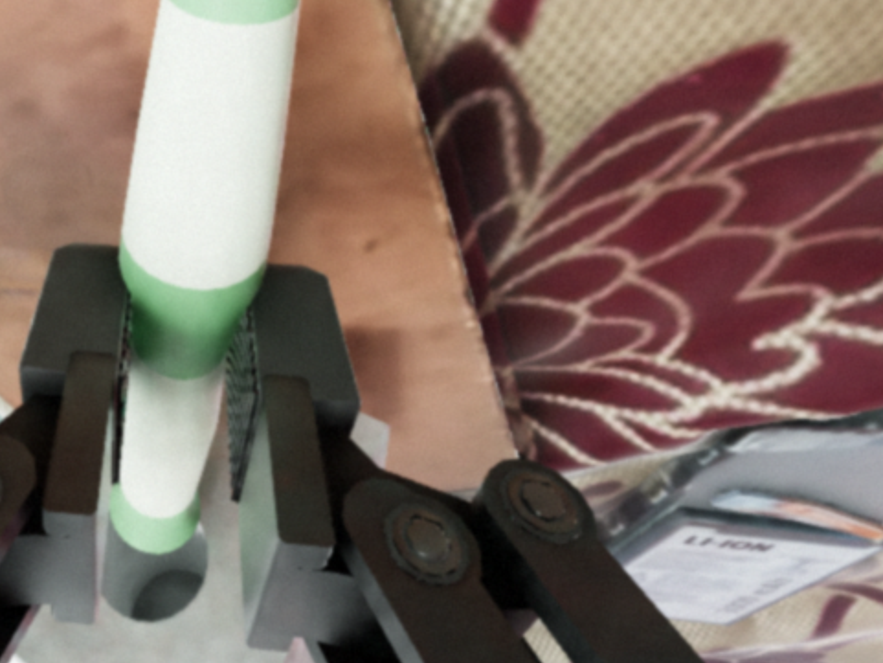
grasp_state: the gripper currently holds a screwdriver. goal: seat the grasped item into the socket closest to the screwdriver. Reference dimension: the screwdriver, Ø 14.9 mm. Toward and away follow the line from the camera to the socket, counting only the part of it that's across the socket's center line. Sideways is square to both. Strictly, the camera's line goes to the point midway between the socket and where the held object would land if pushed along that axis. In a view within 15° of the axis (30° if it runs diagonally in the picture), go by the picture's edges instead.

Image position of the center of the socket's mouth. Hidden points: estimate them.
(149, 554)

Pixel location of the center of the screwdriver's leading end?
(154, 508)

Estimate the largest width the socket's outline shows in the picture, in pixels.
128 px

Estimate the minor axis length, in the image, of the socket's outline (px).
115 px

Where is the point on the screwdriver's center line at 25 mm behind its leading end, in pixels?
(164, 438)

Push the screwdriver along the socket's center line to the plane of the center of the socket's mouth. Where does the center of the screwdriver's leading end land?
(156, 516)

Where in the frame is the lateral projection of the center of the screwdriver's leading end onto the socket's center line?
(146, 547)

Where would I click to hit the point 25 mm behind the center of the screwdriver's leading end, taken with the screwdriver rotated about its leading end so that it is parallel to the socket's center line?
(125, 432)

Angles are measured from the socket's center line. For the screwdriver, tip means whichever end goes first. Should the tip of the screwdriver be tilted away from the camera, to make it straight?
No

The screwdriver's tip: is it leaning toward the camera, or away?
away

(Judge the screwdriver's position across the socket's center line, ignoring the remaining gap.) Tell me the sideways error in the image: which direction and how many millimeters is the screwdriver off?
Right, 3.4 mm

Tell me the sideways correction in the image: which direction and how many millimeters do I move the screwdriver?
Left, 3.4 mm

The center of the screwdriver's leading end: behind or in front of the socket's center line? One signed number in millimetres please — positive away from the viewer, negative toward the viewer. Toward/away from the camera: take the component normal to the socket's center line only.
5.1

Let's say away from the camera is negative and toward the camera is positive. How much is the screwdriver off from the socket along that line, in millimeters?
-5.1 mm

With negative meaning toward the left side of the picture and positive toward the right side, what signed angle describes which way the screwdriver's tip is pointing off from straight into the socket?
-11°
